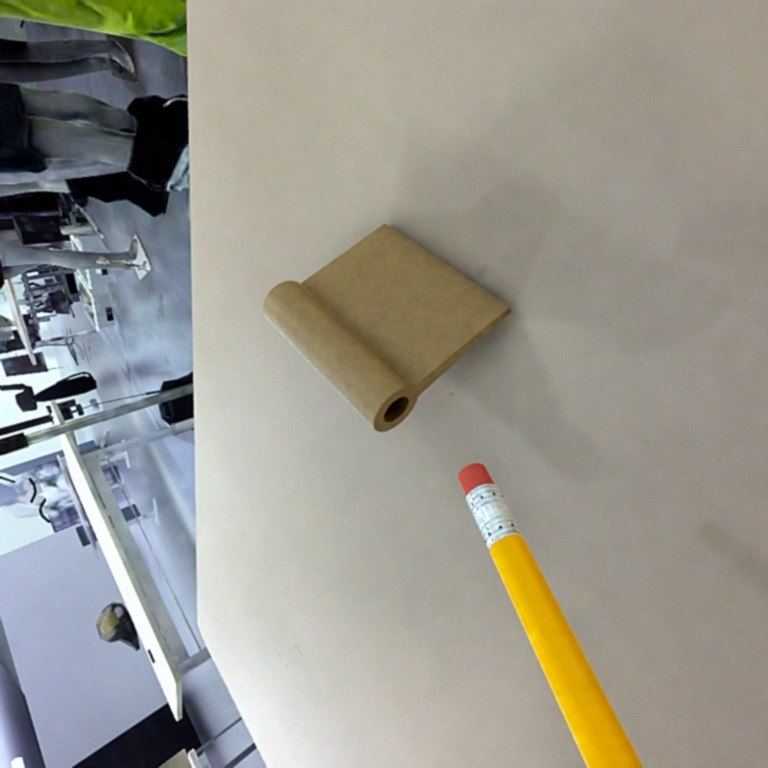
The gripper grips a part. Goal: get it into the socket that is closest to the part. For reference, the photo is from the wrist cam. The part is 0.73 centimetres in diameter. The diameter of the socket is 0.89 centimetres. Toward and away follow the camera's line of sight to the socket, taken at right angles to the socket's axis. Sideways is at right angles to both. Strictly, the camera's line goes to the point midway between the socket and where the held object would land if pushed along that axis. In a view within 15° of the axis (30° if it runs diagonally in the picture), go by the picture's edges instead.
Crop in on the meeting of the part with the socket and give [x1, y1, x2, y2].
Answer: [330, 300, 660, 630]
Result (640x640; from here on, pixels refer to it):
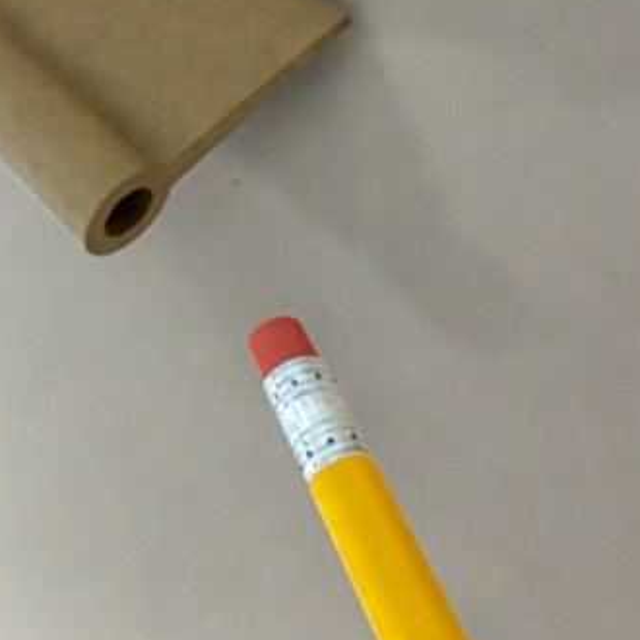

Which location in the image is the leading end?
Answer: (273,332)

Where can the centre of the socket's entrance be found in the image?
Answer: (128,212)

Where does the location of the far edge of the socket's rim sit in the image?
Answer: (139,222)

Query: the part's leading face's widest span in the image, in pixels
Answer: 58 px

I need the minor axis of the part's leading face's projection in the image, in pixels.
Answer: 31 px

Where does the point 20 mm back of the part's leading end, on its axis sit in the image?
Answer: (349,488)

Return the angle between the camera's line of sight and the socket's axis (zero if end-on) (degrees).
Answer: 63°

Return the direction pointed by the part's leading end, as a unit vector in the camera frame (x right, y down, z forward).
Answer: [-0.25, -0.65, 0.72]

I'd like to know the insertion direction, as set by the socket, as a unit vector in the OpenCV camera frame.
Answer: [-0.63, -0.59, 0.50]

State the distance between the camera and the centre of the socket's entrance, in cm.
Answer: 13.0 cm

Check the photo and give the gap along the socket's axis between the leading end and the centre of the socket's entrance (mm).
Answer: 28.7 mm

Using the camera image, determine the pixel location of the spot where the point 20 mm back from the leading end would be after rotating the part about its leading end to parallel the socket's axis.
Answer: (411,463)

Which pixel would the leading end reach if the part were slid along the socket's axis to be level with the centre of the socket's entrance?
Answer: (115,182)

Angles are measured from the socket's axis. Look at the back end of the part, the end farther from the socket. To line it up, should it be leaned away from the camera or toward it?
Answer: Away

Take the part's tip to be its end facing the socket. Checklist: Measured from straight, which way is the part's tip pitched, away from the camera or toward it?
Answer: The tip is pitched 18° away from the camera.

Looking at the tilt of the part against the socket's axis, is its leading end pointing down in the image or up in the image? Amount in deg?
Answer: Up, 18°

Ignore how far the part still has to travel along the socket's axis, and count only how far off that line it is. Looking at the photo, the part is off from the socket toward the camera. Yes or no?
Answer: Yes
